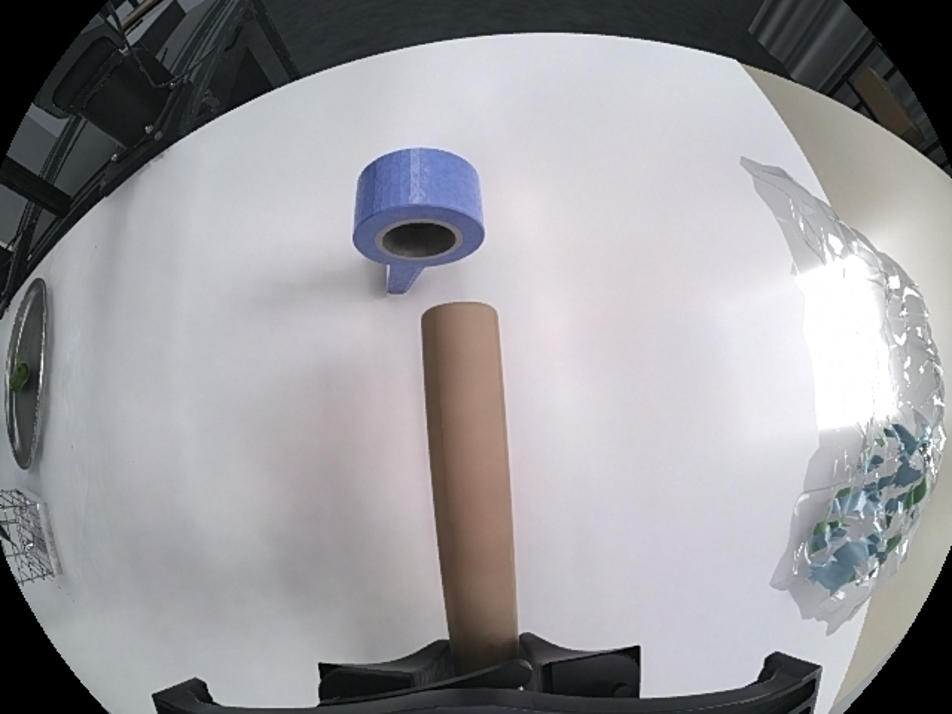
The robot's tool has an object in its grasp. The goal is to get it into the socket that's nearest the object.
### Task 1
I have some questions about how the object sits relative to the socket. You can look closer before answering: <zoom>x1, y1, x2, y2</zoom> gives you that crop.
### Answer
<zoom>230, 200, 710, 680</zoom>
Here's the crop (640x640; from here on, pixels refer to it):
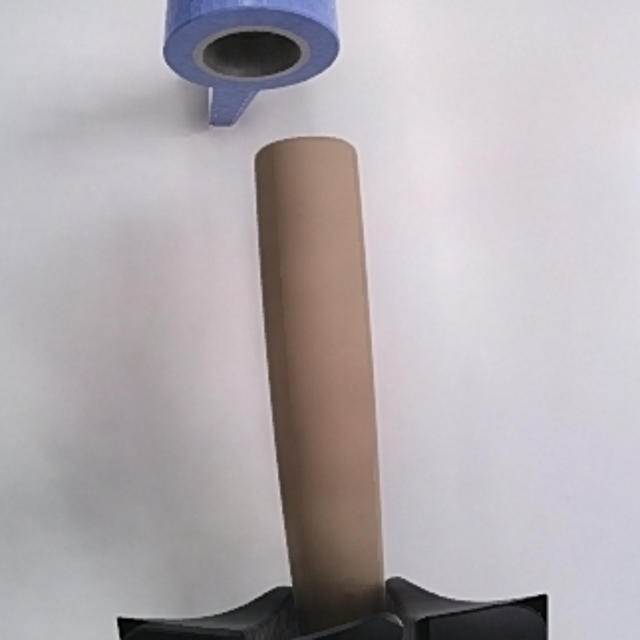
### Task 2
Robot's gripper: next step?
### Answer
Move the object 13 mm left. Then slide it straight in.
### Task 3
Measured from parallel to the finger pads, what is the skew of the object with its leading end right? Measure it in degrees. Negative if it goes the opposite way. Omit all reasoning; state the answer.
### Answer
0
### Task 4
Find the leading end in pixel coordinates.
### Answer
(305, 147)
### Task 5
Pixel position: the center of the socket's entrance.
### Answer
(251, 56)
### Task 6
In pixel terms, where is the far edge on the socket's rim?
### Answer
(254, 77)
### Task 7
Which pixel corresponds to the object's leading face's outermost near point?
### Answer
(307, 133)
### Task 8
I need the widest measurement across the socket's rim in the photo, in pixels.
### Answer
100 px
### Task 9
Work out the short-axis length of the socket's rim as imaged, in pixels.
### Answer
46 px
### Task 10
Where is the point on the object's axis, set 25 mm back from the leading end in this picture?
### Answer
(311, 246)
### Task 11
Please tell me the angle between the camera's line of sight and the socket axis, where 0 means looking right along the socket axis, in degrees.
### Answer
62 degrees
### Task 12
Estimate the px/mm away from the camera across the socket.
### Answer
1.7
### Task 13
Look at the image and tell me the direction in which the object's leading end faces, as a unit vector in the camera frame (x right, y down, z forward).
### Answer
[-0.07, -0.99, 0.12]
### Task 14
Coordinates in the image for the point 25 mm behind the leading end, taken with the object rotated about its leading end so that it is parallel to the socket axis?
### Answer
(312, 246)
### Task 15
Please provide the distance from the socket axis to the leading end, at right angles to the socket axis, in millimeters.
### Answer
13 mm
